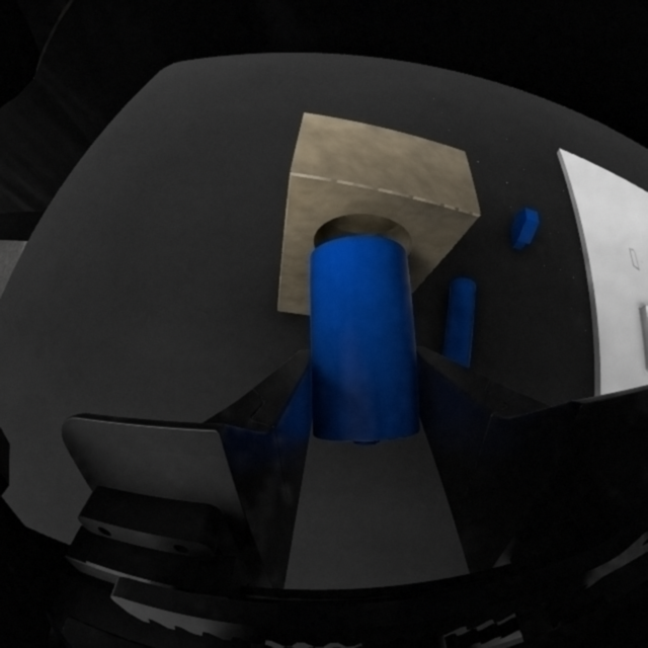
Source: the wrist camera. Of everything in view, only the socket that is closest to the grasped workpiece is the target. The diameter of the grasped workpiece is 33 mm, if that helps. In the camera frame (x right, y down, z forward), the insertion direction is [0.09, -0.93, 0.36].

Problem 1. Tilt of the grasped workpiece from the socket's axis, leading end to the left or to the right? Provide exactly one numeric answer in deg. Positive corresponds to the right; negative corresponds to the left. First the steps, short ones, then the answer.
Leading end at (357, 256)
50 mm back along its center line: (365, 408)
If it were straight, that would be at (349, 406)
The difference has a component of 16.9 px to the right
At about 3.35 px/mm, that's 16.9 / 3.35 = 5.0 mm
Its rear end leans asin(5.0 / 50) = 6° that way, so its leading end points to the left
Answer: -6
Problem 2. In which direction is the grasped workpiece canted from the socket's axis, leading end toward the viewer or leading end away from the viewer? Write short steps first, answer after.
If it were straight, the grasped workpiece would be seen about 57° from end-on
It's seen about 66° from end-on
Its rear end leans 66 - 57 = 9° away from the viewer, so its leading end points toward the viewer
Answer: toward
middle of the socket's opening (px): (362, 245)
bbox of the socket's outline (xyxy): [313, 214, 412, 270]
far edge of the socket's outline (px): (361, 271)
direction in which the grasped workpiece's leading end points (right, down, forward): [-0.03, -0.98, 0.22]
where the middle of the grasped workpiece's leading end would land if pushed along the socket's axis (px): (358, 246)
